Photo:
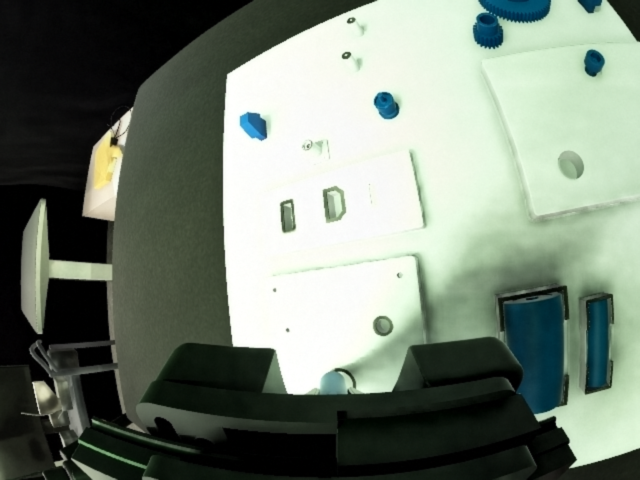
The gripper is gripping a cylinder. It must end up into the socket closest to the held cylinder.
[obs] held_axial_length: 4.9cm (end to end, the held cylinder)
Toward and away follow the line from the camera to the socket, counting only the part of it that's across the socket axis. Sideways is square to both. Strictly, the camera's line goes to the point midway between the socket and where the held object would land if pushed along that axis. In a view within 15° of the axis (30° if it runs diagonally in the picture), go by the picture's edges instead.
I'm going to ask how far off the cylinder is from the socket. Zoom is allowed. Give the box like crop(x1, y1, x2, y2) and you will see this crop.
crop(280, 330, 380, 430)
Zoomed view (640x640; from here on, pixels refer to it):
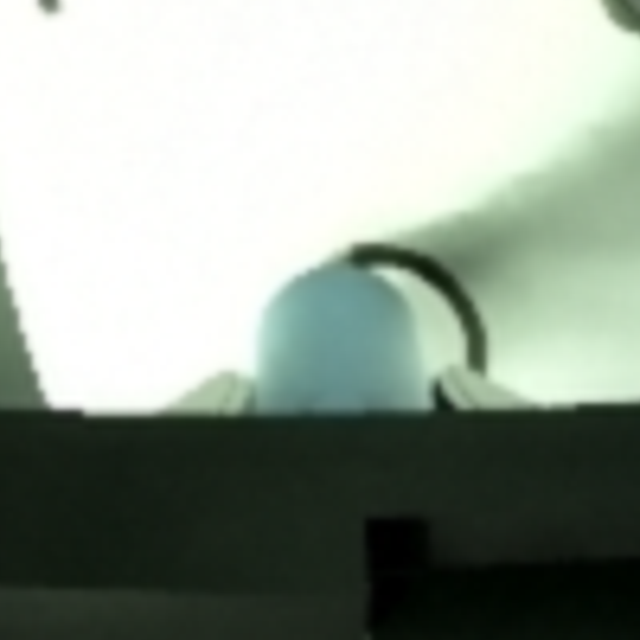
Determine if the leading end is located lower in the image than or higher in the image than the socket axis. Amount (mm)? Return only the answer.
3 mm higher
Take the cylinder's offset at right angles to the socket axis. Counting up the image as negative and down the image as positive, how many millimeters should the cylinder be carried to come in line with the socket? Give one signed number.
+3 mm
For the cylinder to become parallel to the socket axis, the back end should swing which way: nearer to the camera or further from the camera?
further
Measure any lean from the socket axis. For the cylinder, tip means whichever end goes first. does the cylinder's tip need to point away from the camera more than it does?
no
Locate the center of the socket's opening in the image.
(388, 343)
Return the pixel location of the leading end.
(337, 339)
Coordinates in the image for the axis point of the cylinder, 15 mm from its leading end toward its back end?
(339, 383)
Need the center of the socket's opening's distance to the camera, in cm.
20.0 cm
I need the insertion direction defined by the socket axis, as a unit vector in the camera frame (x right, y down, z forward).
[0.48, 0.10, 0.87]
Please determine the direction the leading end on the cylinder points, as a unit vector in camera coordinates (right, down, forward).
[0.03, 0.20, 0.98]
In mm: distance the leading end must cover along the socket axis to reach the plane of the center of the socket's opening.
8 mm
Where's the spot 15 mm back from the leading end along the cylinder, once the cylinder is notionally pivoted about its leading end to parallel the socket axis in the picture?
(264, 389)
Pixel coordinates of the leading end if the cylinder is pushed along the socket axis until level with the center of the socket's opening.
(370, 315)
